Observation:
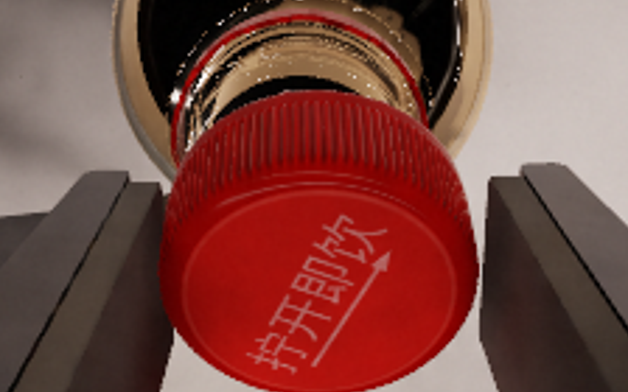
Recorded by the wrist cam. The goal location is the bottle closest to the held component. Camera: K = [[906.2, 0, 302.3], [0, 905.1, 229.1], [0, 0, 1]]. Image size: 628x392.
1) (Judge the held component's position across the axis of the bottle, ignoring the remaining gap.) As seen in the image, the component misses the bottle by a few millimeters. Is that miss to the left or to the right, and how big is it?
To the right, 2 mm
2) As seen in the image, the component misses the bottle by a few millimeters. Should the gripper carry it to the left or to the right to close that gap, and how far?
To the left, 2 mm
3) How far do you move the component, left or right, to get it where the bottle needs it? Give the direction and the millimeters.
2 mm left
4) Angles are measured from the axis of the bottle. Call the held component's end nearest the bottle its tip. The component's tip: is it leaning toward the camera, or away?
toward
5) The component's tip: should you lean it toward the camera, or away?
away
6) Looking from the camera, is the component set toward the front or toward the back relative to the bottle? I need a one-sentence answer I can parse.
It is set toward the back.
